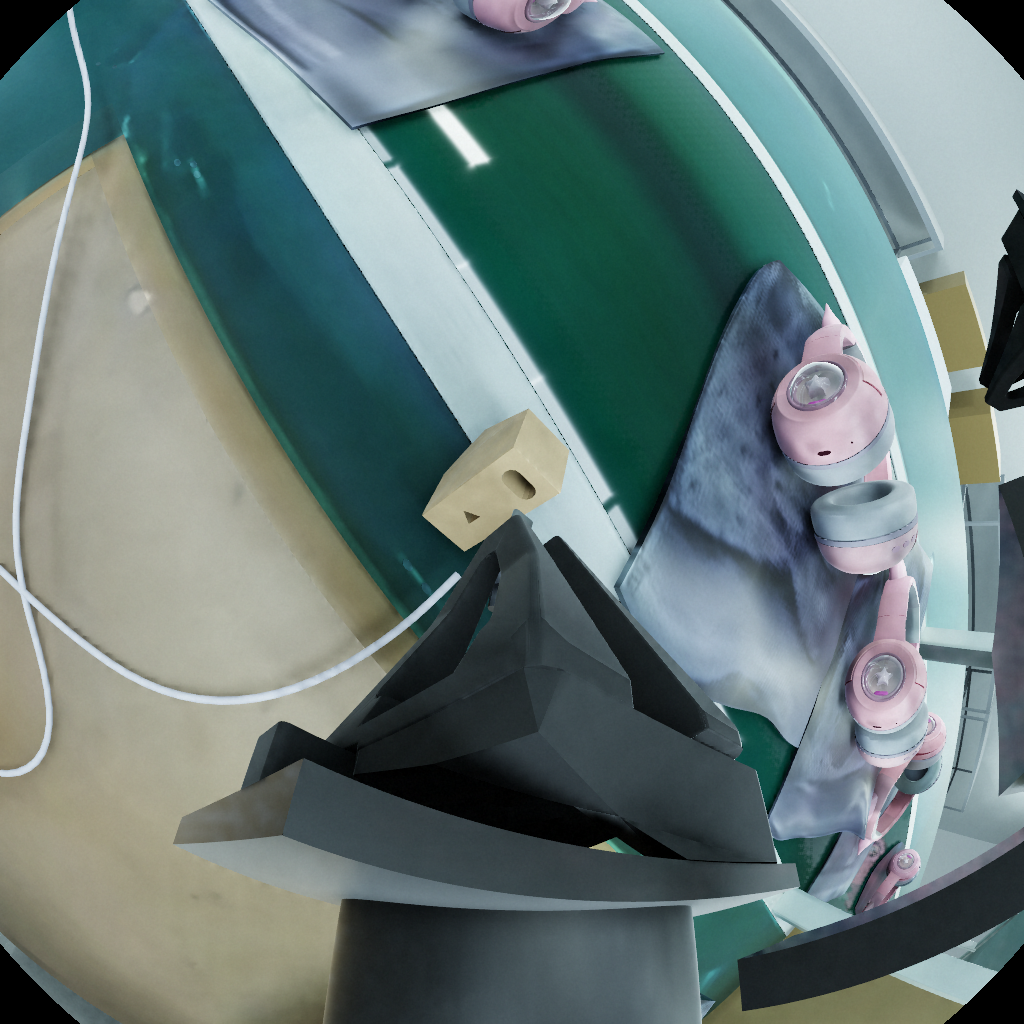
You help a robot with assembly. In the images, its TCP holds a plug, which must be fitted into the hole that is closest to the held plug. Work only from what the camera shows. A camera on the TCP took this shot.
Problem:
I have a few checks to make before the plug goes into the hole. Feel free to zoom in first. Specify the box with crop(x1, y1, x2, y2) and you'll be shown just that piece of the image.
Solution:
crop(450, 460, 550, 560)
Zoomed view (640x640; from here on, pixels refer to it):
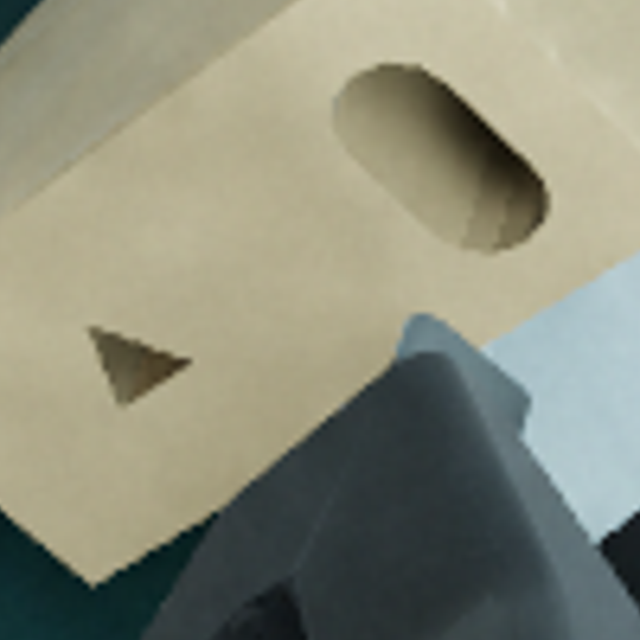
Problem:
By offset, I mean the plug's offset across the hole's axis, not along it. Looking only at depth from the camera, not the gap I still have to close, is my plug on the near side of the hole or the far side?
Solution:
It's on the far side.
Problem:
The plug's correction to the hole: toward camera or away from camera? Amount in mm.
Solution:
Toward camera, 3.7 mm.
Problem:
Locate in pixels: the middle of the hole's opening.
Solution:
[439, 160]
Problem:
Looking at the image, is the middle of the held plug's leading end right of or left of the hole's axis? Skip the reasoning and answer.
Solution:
Right
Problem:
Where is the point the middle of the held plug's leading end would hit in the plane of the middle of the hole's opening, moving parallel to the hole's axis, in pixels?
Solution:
[505, 238]
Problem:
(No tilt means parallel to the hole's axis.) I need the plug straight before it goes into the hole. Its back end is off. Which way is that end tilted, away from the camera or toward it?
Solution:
Away from the camera.
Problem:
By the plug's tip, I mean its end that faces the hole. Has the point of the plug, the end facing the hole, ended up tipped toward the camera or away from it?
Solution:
Toward the camera
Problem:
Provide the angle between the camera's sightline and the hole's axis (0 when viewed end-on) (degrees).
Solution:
39 degrees
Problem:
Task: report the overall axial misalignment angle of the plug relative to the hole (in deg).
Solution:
9 degrees
